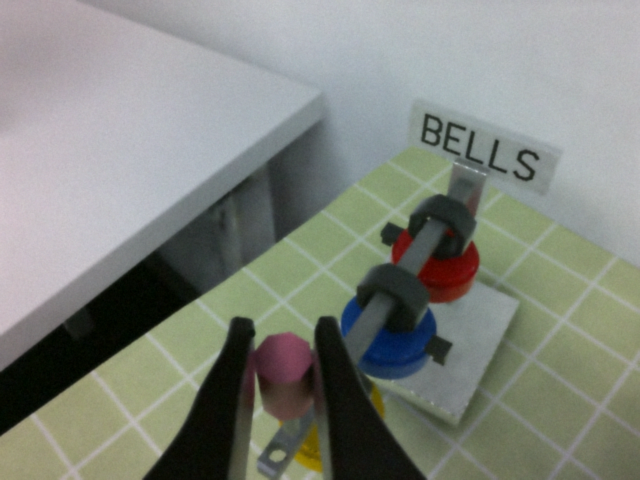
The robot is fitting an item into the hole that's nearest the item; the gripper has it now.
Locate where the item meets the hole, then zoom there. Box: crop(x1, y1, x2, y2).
crop(220, 340, 360, 480)
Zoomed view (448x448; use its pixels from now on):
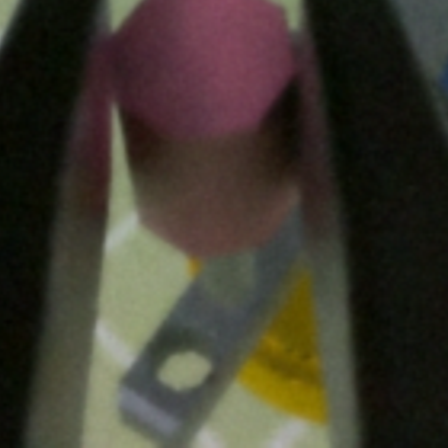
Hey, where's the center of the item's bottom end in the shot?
(230, 299)
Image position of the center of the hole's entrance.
(182, 358)
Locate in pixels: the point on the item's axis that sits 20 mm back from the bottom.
(220, 209)
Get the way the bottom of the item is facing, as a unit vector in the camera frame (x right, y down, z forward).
[0.01, 0.66, 0.75]
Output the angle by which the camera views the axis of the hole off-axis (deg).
22 degrees
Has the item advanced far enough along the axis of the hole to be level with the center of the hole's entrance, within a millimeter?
no
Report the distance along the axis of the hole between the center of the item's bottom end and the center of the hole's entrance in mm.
24 mm
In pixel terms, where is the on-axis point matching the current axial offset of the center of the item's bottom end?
(168, 264)
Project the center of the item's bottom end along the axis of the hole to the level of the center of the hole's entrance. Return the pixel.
(239, 391)
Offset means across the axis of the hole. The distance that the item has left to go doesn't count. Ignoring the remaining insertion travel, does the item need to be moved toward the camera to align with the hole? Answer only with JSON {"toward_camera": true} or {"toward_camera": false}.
{"toward_camera": false}
